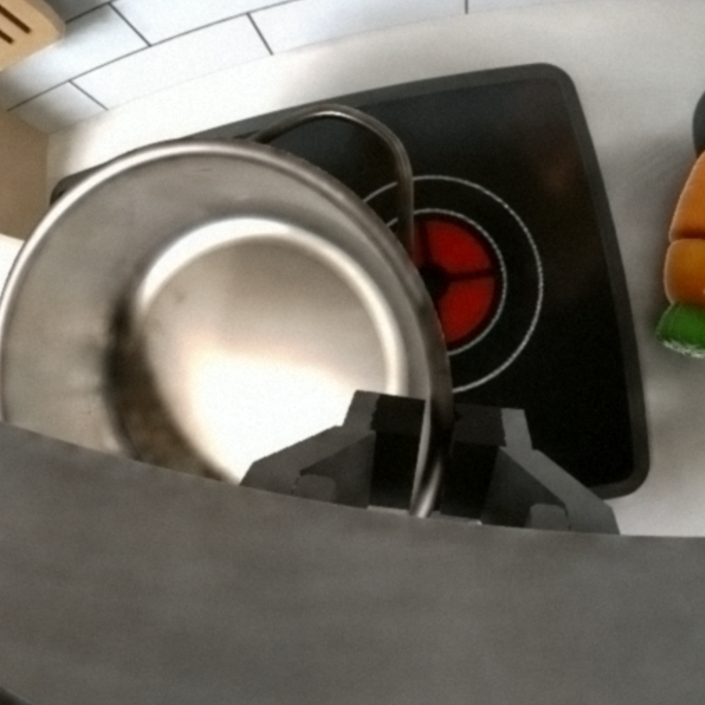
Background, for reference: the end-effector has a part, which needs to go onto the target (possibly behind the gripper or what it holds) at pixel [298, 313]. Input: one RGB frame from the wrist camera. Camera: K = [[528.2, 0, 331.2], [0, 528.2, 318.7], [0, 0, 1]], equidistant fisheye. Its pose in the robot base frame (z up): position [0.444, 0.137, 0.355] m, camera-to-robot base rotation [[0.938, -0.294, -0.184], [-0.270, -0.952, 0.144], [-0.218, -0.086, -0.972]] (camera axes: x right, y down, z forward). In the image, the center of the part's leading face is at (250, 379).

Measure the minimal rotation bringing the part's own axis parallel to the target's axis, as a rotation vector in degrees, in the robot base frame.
[-5, 0, 0]
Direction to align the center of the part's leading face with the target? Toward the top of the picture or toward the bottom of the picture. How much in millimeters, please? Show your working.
Leading end at (250, 379), target at (298, 313)
Gap along the axis ≈ 57.4 mm
Pushed straight on, it lands at (300, 376)
Its miss has a component of 62.0 px toward the bottom of the picture
Scale that way ≈ 2.4 px/mm
Offset = 62.0 / 2.4 = 25.8 mm
So: up, 25.8 mm
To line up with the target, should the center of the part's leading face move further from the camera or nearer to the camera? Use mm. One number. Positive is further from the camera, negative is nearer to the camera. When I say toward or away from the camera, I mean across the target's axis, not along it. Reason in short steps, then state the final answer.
Leading end at (250, 379), target at (298, 313)
Gap along the axis ≈ 57.4 mm
Pushed straight on, it lands at (300, 376)
Its miss has a component of 10.6 px nearer to the camera
Scale that way ≈ 2.3 px/mm
Offset = 10.6 / 2.3 = 4.6 mm
So: 4.6
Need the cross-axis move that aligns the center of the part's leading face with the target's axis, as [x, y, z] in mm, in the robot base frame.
[6.4, 25.5, 0.0]
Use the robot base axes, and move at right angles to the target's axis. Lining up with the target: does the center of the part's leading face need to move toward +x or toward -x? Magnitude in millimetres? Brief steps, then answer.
Move toward the bottom of the picture ≈ -25.9 mm, along [-0.41, -0.91, 0.00]
Move further from the camera ≈ 4.6 mm, along [-0.91, 0.41, 0.00]
x: -25.9 × -0.41 + 4.6 × -0.91 = 6.4 mm
So: +x, 6.4 mm
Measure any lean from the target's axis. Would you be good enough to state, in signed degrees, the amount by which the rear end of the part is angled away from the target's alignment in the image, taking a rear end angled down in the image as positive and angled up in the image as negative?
+5°
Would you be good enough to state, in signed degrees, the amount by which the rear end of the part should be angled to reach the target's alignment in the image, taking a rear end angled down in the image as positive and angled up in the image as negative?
-5°
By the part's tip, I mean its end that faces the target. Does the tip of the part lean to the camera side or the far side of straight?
It leans to the far side, by 2°.
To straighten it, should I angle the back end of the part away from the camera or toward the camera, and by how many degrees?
Away from the camera, 2 degrees
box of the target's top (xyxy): [56, 74, 635, 522]
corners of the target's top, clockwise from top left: (56, 191), (556, 74), (635, 478), (82, 522)
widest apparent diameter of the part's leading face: 303 px
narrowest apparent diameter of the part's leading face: 283 px
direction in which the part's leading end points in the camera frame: [0.19, -0.01, 0.98]
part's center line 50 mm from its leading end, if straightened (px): (170, 383)
